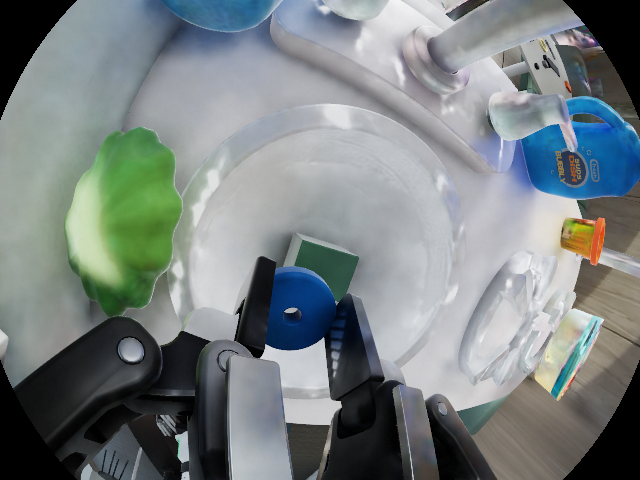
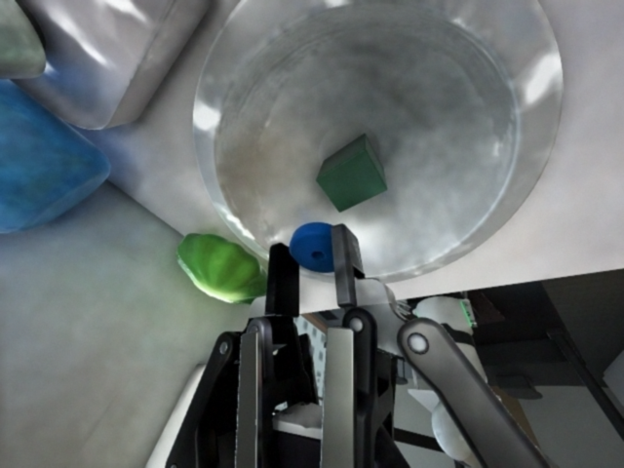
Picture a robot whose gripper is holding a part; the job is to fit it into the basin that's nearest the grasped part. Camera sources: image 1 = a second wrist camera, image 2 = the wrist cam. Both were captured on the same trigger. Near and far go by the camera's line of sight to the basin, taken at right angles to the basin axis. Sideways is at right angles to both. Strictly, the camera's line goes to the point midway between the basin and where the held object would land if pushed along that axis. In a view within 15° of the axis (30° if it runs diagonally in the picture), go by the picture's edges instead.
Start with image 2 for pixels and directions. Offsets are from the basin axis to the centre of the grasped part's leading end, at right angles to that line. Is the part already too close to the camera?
No
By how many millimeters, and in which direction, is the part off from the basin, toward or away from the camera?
24.2 mm away from the camera
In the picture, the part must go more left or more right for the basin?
More right
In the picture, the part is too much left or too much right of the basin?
Too much left
